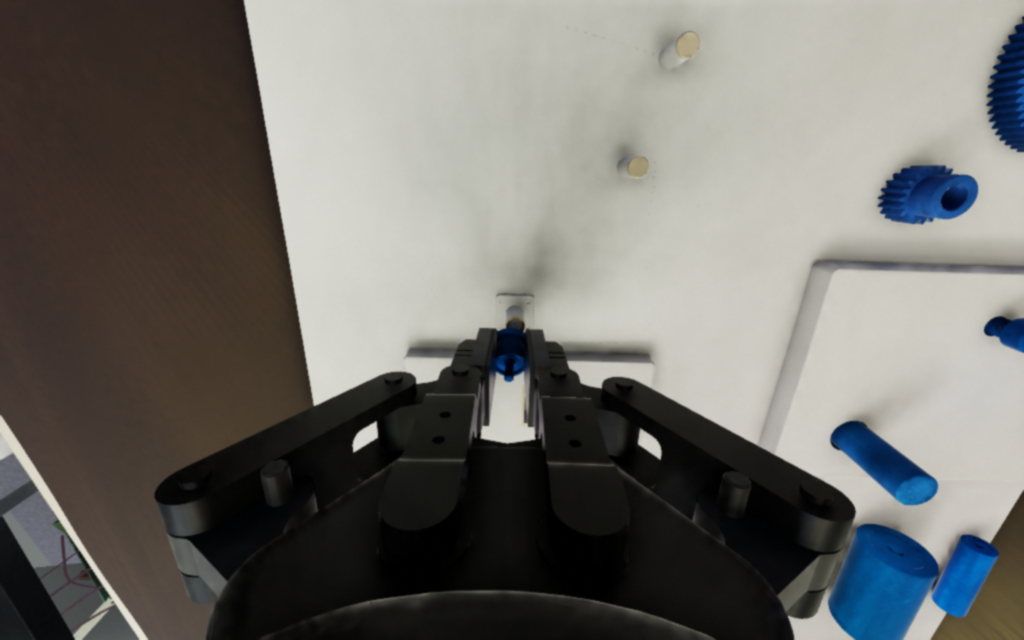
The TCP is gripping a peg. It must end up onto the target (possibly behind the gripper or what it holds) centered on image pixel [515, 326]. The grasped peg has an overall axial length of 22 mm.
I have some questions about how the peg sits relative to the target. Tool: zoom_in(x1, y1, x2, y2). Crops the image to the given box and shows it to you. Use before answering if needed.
zoom_in(470, 300, 570, 400)
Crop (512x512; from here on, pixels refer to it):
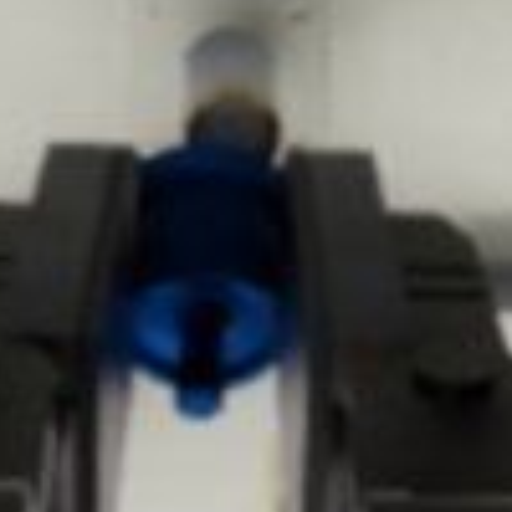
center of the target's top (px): (232, 135)
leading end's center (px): (210, 200)
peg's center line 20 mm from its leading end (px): (202, 386)
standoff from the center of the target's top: 3 mm
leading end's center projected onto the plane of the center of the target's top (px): (210, 184)
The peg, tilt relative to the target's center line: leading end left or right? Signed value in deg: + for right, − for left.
0.9
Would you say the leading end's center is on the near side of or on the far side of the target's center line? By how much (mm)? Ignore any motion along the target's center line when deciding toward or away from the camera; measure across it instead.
far side, 4 mm
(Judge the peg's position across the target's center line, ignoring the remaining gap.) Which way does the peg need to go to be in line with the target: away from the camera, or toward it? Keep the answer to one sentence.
It needs to go toward the camera.
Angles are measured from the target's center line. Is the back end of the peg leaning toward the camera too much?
No
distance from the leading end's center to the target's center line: 5 mm
